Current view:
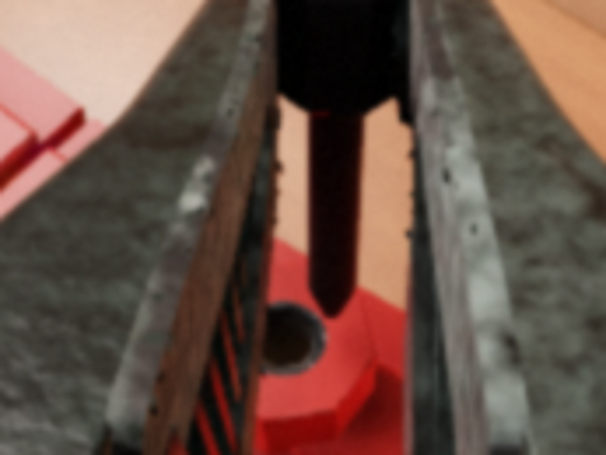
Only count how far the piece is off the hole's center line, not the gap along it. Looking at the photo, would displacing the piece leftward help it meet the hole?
Yes
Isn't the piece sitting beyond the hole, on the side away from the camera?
Yes
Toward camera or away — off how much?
2 mm away from the camera.
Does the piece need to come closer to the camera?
Yes.
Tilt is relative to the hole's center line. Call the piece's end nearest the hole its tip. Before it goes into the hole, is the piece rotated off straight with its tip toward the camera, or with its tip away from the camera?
It's rotated with its tip toward the camera.
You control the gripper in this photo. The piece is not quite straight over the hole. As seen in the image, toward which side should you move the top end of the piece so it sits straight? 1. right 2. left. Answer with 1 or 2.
2
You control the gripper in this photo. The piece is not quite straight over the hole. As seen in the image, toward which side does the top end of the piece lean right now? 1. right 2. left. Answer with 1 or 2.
1
